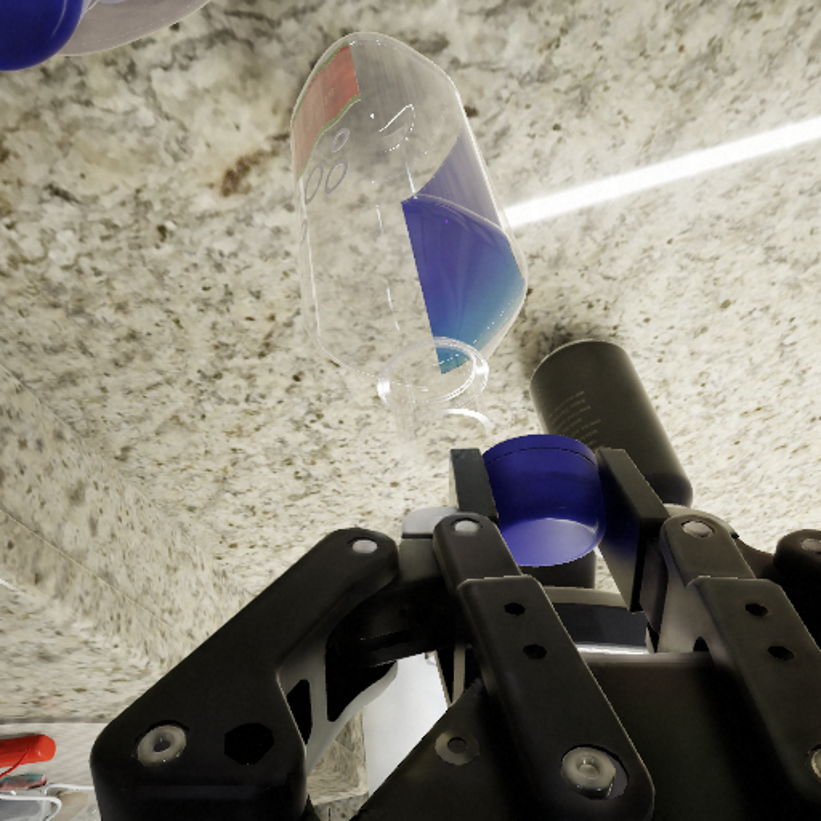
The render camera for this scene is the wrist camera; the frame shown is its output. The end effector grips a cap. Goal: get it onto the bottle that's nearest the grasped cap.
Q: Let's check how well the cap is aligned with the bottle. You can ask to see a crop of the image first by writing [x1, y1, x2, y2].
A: [340, 260, 750, 670]
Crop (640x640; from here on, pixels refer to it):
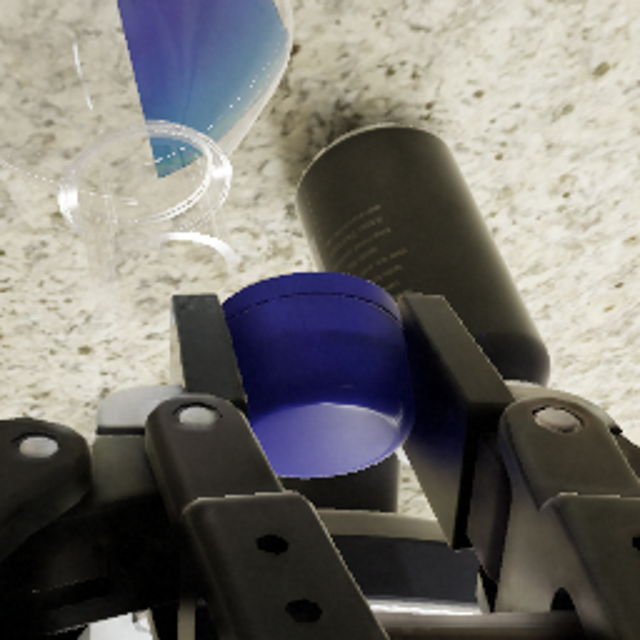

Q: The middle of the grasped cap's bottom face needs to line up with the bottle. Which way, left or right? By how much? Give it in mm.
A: left, 19 mm

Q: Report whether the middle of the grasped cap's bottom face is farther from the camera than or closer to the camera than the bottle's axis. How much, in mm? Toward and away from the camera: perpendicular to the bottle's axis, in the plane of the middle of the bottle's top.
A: closer, 3 mm

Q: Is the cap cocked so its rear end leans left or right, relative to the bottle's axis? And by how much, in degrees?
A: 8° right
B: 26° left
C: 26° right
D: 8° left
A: D

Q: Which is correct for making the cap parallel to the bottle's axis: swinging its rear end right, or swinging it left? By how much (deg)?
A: right, 8°

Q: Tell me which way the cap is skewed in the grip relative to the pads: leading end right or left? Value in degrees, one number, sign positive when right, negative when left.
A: 0

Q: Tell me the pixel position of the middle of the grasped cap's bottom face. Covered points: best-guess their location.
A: (302, 327)

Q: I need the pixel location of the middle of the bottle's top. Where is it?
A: (165, 280)

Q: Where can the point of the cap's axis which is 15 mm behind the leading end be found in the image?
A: (313, 411)

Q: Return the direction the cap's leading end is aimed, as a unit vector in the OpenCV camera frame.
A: [0.00, -0.78, 0.63]

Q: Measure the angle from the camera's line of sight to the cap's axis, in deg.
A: 56°

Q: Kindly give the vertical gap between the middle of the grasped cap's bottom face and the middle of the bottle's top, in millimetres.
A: 18 mm

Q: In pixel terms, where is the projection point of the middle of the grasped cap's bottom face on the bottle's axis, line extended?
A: (185, 366)

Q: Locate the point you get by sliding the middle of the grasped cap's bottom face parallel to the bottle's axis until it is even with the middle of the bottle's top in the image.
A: (275, 241)

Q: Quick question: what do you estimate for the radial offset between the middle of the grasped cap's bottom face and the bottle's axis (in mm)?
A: 20 mm

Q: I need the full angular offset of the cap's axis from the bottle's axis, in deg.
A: 8°
